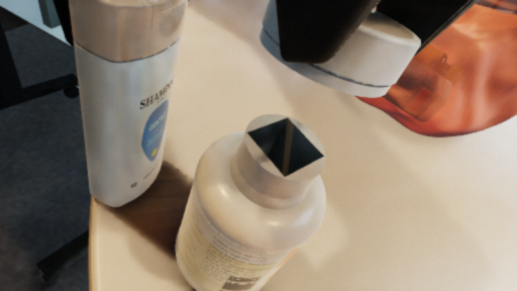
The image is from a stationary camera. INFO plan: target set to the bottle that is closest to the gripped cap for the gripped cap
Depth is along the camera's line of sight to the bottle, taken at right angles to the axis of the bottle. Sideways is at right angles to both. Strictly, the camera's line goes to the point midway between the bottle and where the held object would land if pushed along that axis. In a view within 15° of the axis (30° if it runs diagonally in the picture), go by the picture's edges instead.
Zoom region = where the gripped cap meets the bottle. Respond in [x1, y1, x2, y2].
[170, 0, 460, 290]
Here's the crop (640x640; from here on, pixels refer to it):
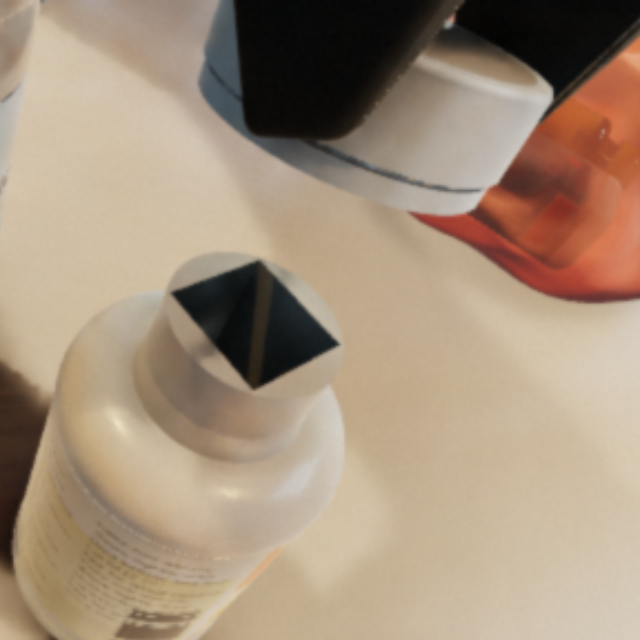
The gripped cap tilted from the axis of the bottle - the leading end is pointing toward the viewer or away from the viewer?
toward
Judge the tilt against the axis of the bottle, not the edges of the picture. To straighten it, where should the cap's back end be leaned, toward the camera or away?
It should be leaned toward the camera.
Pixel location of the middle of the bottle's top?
[256, 319]
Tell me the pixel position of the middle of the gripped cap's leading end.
[339, 131]
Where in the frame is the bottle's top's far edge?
[284, 267]
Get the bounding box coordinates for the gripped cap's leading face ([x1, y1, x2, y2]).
[198, 63, 478, 215]
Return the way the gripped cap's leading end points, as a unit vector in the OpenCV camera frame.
[-0.33, 0.76, 0.57]
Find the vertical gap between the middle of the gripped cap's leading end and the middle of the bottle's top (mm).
34.8
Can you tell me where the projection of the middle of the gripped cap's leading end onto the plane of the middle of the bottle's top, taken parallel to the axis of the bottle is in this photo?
[241, 311]
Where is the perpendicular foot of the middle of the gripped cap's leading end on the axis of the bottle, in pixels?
[359, 141]
